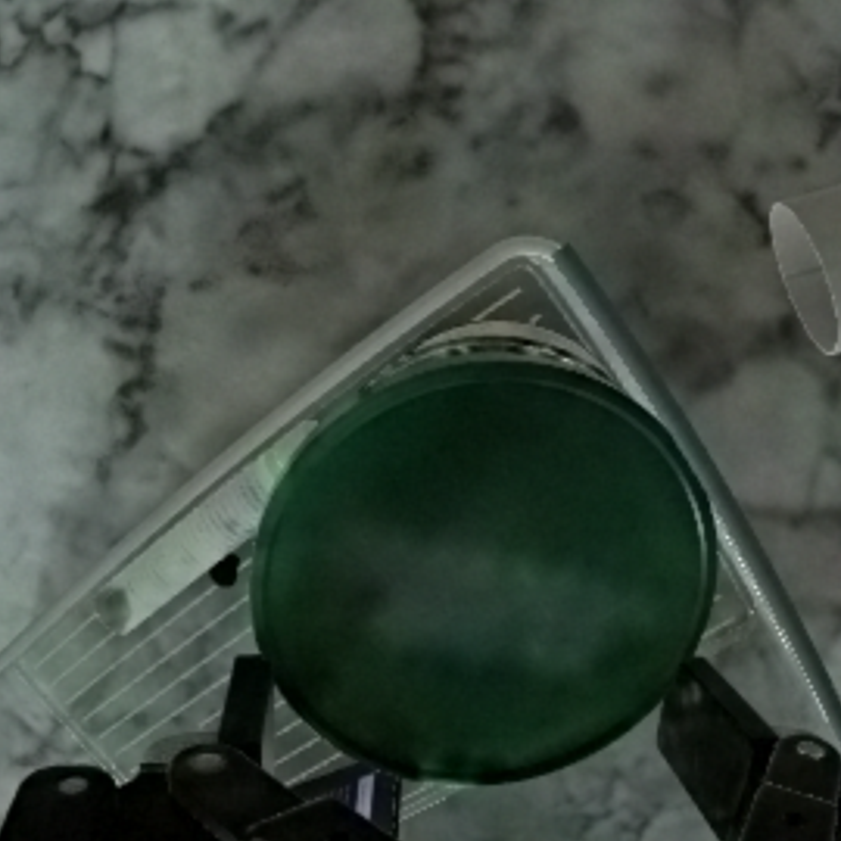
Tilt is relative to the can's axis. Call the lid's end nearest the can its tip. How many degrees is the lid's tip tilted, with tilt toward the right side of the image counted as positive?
-13°
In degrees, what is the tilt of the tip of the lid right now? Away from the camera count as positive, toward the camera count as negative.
-5°
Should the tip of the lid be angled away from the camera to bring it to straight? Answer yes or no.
yes
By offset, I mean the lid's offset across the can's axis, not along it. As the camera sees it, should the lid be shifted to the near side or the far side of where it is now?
the far side
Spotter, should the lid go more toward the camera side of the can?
No
